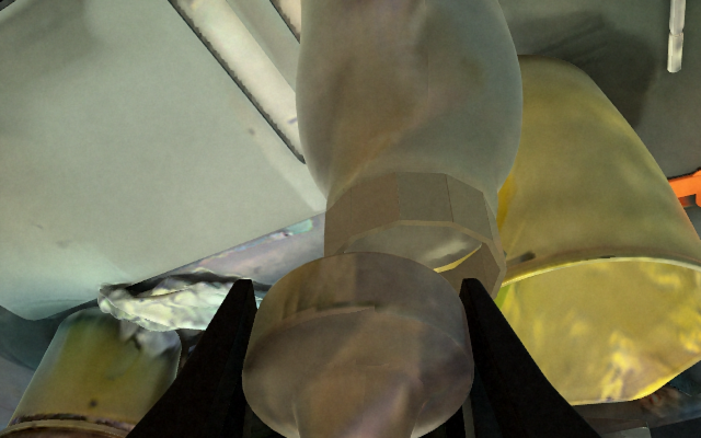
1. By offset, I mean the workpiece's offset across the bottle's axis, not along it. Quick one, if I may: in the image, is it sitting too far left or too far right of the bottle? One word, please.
left
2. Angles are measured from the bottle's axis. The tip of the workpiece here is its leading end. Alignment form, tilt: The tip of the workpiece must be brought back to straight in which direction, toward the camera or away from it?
The tip must be brought back 13° toward the camera.
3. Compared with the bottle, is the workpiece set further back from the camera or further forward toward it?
Further back
